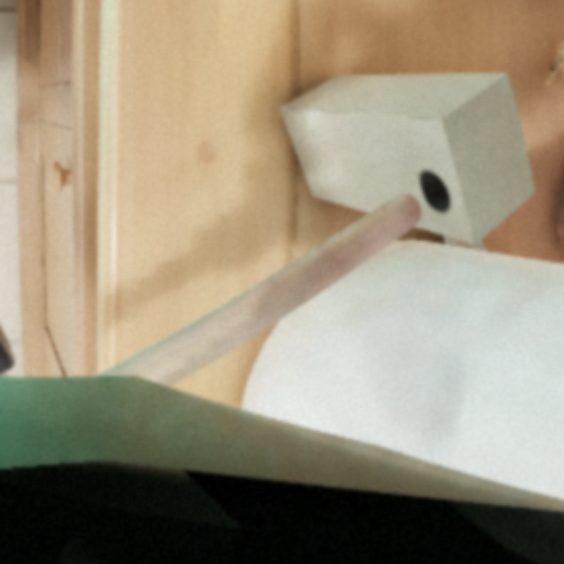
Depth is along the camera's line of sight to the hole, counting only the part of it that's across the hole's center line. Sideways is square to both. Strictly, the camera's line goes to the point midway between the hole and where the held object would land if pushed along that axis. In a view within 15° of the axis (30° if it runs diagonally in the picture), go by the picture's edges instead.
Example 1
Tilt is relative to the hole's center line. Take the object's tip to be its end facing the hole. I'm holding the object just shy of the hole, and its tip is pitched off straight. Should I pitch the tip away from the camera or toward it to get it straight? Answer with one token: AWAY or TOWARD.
TOWARD
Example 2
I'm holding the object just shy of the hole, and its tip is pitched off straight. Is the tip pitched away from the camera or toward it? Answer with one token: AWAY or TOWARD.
AWAY
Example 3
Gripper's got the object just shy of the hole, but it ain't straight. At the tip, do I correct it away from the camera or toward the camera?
Toward
